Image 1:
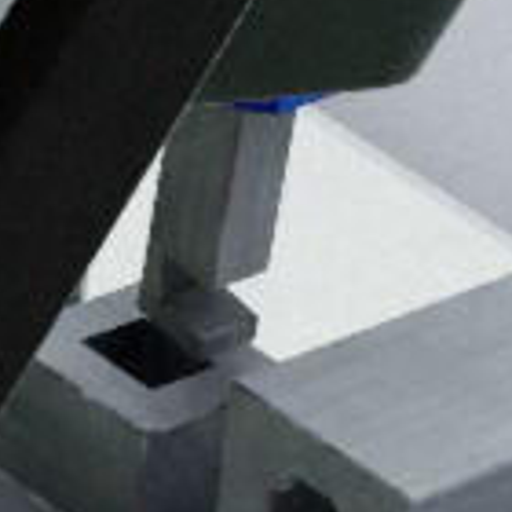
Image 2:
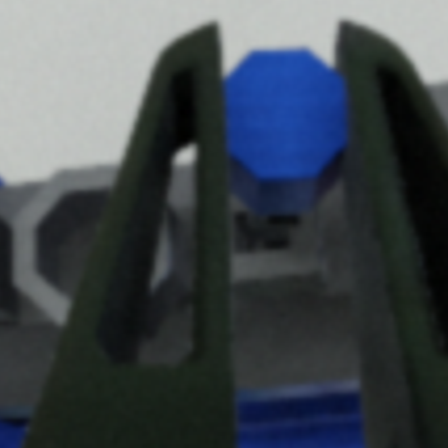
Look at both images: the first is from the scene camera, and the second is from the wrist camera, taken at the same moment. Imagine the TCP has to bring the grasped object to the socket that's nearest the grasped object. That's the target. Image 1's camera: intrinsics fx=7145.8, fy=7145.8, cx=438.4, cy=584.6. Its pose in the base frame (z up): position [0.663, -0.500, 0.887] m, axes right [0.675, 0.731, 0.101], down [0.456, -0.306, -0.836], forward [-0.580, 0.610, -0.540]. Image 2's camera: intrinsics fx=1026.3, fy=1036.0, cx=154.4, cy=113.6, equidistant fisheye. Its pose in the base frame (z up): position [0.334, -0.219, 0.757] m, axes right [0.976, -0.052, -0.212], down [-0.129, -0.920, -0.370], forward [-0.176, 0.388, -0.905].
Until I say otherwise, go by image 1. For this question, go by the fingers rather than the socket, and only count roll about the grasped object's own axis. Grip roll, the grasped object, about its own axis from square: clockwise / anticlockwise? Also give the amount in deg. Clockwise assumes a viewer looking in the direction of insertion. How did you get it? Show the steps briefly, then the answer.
Across its leading end, its midline runs from (164, 336) to (225, 313)
Square in the fingers, that would run from (164, 336) to (226, 314)
So it's rolled about 1° anticlockwise
So: Anticlockwise, 1°
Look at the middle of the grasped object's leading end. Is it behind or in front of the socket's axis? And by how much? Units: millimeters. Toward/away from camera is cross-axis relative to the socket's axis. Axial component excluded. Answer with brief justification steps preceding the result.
Image 1: leading end at (195, 325), socket at (148, 353)
Image 2: leading end at (273, 208), socket at (261, 230)
Let g be the gap along the axis, d the offset away from image 1's camera, and s the offset to the right in image 1
s ≈ 3.4 mm
In image 1 it looks 2.5 mm out along the axis: 0.86 g + 0.52 d = 2.5
In image 2 it looks 2.3 mm out along the axis: 0.29 g + 0.84 d + 0.46 s = 2.3
Solving: g = 3.0 mm, d = -0.2 mm
So: In front, 0.2 mm
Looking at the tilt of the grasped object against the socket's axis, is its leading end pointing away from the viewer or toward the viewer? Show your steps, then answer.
If it were straight, the grasped object would be seen about 59° from end-on
It's seen about 52° from end-on
Its top leans 59 - 52 = 7° toward the viewer, so its leading end points away from the viewer
So: Away
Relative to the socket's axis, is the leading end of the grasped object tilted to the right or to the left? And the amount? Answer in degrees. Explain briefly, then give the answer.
Leading end at (195, 325)
20 mm back along its center line: (231, 117)
If it were straight, that would be at (217, 98)
The difference has a component of 16.3 px to the right
At about 13.29 px/mm, that's 16.3 / 13.29 = 1.2 mm
Its top leans asin(1.2 / 20) = 3° that way, so its leading end points to the left
So: Left, 3°
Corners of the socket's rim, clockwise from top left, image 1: (77, 341), (144, 316), (218, 365), (151, 391)
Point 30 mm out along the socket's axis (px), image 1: (179, 11)
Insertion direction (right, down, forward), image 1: [-0.10, 0.84, 0.54]
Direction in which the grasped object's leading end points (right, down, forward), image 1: [-0.16, 0.76, 0.63]
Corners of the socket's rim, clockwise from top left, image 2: (231, 212), (286, 206), (290, 247), (234, 254)
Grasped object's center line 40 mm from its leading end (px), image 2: (283, 118)
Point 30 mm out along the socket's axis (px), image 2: (234, 168)
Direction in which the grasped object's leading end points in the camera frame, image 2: [0.08, 0.35, 0.93]
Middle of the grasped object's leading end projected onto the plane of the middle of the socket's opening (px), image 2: (275, 213)
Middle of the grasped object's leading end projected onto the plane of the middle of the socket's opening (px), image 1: (192, 358)
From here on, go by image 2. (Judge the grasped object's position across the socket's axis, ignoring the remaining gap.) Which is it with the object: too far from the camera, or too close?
Too far from the camera, 1.6 mm.
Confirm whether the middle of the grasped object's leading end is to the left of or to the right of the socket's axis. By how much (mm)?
Right, 3.0 mm
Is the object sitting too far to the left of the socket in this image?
No
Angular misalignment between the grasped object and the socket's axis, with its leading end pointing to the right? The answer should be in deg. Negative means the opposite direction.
-7
